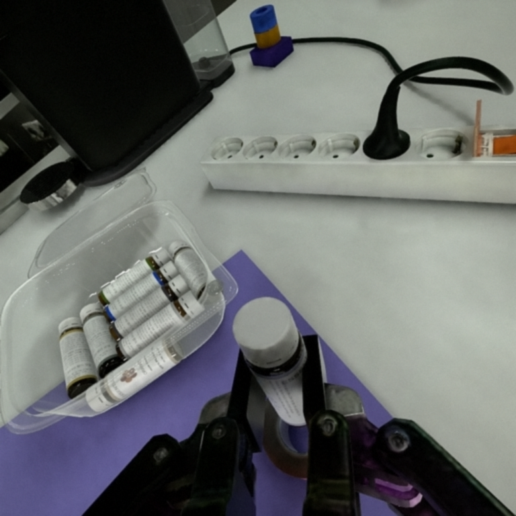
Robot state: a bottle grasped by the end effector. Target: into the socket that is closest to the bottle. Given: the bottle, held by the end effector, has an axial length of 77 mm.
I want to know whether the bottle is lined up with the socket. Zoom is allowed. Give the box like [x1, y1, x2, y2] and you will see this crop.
[190, 290, 380, 480]
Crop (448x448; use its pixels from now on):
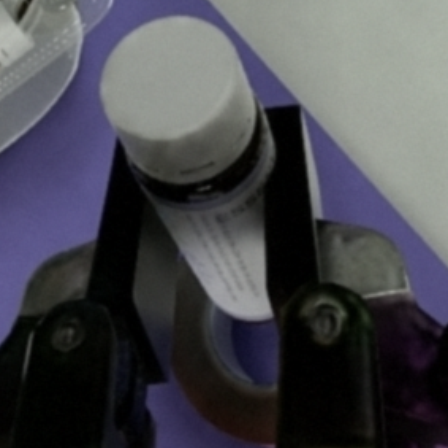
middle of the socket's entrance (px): [261, 321]
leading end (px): [256, 267]
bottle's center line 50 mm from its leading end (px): [206, 158]
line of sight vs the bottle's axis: 22°
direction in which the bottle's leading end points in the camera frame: [0.26, 0.68, 0.68]
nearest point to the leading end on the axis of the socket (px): [229, 295]
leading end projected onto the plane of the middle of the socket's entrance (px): [284, 297]
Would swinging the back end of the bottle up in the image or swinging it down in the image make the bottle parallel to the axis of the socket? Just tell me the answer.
down
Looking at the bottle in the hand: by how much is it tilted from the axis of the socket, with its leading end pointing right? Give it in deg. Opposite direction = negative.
-2
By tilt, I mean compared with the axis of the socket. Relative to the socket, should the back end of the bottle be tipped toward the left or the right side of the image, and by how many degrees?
Toward the left side, 2 degrees
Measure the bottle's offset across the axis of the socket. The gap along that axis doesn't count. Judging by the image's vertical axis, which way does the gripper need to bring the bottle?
Down
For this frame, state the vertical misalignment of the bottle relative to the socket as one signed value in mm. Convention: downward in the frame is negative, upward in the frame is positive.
+5.1 mm
